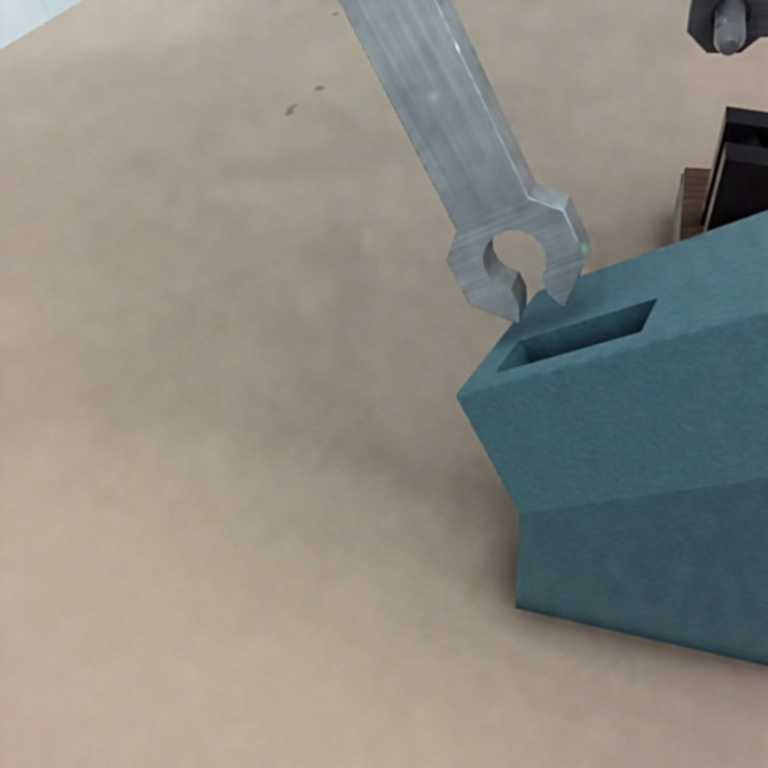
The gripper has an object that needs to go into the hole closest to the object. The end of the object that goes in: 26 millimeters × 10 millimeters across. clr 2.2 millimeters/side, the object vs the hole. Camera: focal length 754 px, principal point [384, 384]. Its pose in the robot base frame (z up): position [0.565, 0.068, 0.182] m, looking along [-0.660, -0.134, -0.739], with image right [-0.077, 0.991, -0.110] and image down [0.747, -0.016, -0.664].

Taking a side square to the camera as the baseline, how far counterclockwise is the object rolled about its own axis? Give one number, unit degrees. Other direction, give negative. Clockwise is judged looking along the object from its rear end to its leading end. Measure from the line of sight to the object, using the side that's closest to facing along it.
-17.5
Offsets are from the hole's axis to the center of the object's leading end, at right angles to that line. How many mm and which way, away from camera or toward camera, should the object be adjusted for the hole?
15.9 mm toward the camera.
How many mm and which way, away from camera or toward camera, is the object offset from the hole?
15.9 mm away from the camera.
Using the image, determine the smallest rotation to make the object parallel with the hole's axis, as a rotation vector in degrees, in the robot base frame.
[1, -4, -1]
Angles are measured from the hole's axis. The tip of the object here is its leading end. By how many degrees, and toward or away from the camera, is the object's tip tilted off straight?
3.9 degrees, away from the camera.
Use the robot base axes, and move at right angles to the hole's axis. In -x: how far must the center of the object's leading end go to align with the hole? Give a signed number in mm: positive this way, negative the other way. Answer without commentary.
-13.4
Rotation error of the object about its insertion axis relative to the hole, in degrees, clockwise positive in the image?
-9.1
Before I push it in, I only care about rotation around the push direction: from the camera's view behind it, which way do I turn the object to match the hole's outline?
Clockwise
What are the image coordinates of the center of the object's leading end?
[544, 305]
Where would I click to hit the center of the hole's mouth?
[573, 337]
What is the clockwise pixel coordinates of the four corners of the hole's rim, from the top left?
[518, 341], [658, 297], [641, 331], [493, 373]
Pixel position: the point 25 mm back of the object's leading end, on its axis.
[492, 199]
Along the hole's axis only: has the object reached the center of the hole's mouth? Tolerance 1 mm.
no
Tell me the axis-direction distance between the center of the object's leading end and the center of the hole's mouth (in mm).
3.8 mm
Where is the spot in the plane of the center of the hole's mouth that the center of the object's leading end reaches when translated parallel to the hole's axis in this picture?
[552, 321]
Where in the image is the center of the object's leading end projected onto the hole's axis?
[565, 319]
